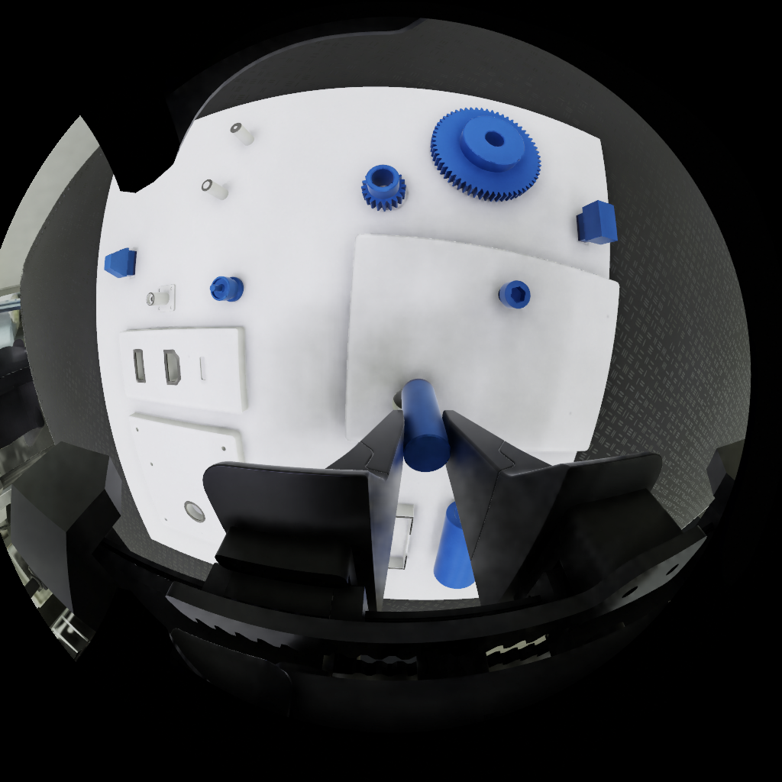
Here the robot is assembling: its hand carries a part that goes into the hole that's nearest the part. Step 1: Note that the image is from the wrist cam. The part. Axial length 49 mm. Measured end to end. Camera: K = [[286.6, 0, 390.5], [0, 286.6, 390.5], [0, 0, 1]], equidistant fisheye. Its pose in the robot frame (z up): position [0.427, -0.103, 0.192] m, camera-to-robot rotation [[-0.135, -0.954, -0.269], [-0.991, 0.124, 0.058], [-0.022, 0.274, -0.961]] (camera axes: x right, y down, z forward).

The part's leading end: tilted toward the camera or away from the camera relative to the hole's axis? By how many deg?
Toward, 8°

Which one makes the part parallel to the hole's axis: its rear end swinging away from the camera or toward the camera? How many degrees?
Toward, 8°

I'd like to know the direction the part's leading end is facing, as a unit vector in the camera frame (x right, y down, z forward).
[0.02, -0.41, 0.91]

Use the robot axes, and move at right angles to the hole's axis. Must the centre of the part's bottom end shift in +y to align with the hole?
Yes

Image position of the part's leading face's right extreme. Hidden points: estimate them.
(434, 390)

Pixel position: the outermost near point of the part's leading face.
(415, 378)

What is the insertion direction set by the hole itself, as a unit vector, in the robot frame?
[0.00, 0.00, -1.00]

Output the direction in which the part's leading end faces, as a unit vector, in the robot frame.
[0.14, -0.02, -0.99]

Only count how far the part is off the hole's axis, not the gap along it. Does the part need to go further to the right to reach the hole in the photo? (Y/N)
N

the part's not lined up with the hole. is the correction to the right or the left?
to the left

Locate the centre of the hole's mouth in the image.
(409, 403)

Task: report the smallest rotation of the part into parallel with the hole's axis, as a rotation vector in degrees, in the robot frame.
[1, 8, 0]

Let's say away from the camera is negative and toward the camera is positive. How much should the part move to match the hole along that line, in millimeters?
-5.7 mm

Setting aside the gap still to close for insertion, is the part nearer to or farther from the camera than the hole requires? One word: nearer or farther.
nearer

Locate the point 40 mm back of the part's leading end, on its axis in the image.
(425, 440)

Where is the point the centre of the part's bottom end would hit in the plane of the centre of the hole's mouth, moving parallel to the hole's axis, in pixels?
(417, 391)

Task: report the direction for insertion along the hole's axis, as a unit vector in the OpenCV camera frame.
[0.02, -0.27, 0.96]

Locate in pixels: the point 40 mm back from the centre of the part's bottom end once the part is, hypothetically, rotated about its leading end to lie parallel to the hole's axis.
(425, 425)

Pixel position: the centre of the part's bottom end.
(417, 393)
